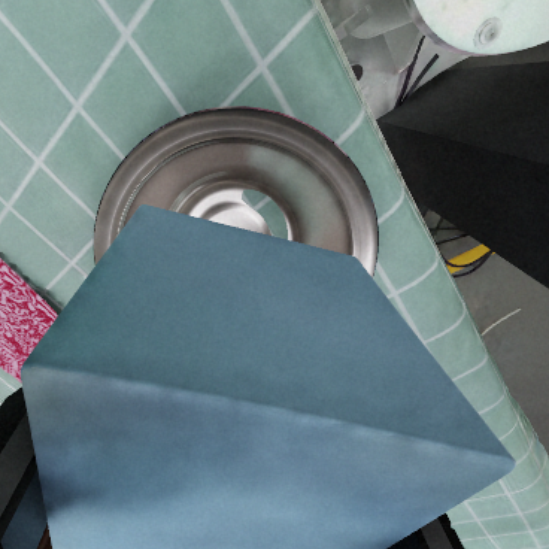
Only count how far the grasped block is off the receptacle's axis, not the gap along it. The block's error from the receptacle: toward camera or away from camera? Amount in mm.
Toward camera, 5.6 mm.
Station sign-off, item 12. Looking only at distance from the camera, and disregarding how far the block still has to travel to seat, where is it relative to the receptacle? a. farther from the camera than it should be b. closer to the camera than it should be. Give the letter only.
b
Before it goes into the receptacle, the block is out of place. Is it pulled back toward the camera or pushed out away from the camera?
Pulled back
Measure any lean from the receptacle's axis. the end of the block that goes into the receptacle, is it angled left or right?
left
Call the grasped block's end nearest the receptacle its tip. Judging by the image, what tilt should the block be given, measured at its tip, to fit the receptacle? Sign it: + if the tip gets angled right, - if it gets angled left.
3°
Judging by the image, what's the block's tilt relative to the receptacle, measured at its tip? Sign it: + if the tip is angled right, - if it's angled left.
-3°
